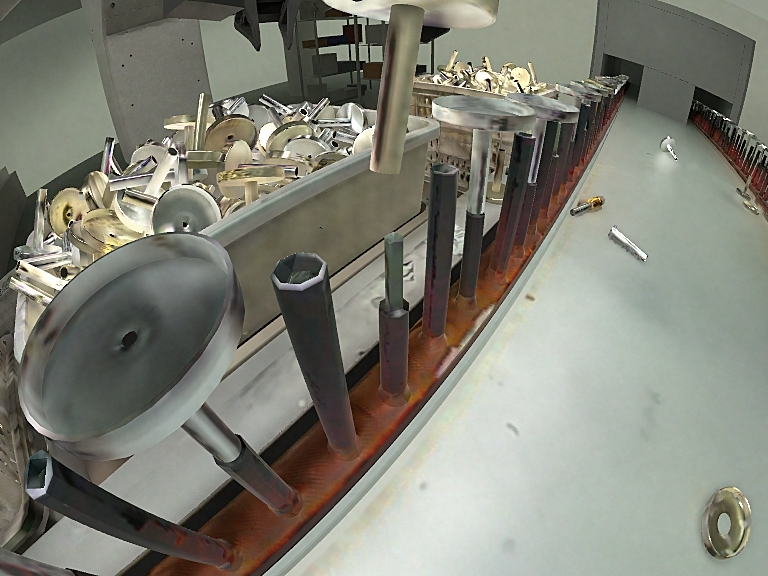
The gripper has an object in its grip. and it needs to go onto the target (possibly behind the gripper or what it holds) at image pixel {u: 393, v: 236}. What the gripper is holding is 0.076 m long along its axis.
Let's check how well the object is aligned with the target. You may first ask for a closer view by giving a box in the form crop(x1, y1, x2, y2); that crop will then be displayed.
crop(300, 100, 500, 300)
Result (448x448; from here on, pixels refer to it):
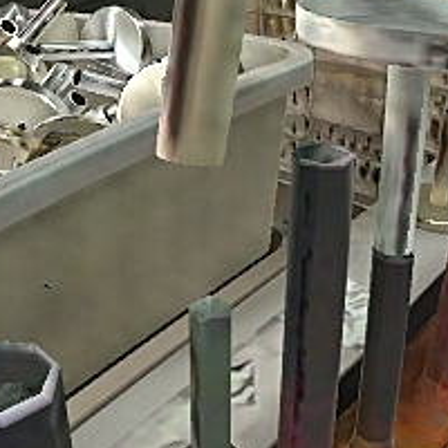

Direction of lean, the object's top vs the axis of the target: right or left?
Right

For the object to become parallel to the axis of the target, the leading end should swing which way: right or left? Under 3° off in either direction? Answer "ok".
Right

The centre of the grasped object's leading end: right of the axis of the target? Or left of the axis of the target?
Left

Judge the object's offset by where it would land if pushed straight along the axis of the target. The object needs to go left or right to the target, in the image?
Right

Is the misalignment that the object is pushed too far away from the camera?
Yes

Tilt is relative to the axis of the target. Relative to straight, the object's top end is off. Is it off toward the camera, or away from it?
away

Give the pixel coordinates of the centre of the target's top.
x=210, y=306

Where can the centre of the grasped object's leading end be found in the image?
x=190, y=157

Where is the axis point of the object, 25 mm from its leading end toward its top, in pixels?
x=208, y=21

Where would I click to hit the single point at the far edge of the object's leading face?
x=189, y=149

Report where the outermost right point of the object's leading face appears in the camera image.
x=224, y=161

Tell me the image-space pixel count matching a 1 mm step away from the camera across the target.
2.9

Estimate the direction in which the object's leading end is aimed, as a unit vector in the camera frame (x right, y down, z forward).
[-0.13, 0.83, 0.54]

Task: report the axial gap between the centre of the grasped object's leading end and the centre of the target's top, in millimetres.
27 mm

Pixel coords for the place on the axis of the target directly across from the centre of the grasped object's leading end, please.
x=208, y=175

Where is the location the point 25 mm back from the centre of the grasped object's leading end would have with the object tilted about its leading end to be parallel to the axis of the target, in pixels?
x=186, y=23

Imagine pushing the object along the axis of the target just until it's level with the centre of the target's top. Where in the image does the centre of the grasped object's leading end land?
x=193, y=283

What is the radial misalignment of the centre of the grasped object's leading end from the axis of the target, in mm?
9 mm
